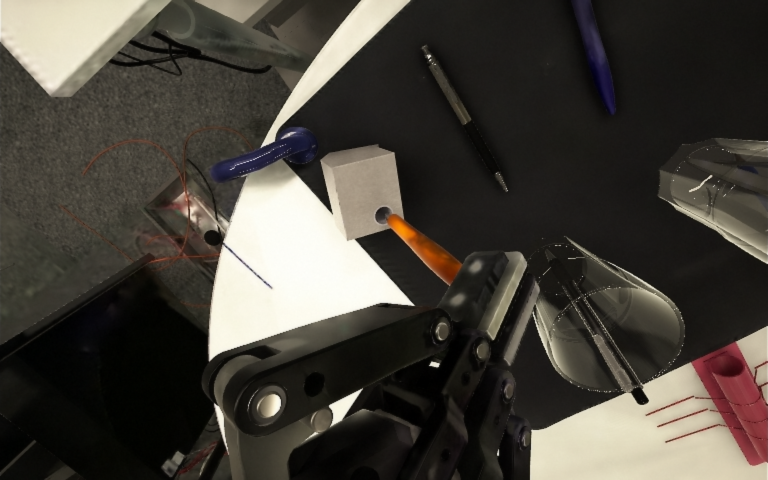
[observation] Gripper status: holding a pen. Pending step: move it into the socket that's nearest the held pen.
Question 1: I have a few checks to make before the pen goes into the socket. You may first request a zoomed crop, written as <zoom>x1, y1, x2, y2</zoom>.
<zoom>340, 170, 440, 270</zoom>
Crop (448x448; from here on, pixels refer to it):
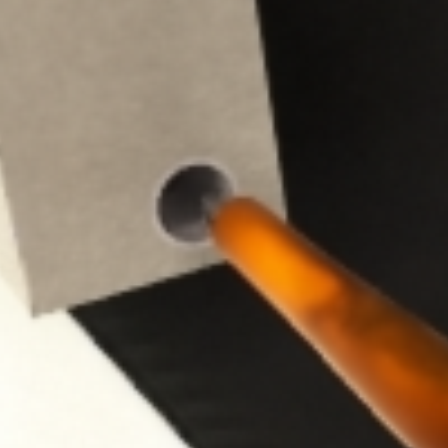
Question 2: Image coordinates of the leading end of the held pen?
[208, 199]
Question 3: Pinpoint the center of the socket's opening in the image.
[195, 203]
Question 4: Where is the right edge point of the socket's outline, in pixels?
[234, 199]
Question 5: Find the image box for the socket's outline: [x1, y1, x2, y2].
[157, 164, 233, 242]
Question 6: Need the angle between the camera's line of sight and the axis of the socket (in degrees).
27 degrees
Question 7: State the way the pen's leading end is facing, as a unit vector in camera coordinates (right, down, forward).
[-0.28, -0.31, 0.91]
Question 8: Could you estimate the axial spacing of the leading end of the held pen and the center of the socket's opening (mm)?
3.0 mm
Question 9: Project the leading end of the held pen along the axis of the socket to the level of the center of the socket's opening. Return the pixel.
[202, 194]
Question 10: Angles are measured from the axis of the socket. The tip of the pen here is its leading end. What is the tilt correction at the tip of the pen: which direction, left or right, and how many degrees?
Left, 4°
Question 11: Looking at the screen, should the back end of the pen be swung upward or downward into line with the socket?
downward
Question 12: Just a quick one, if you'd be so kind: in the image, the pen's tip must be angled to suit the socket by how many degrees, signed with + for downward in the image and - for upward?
-2°
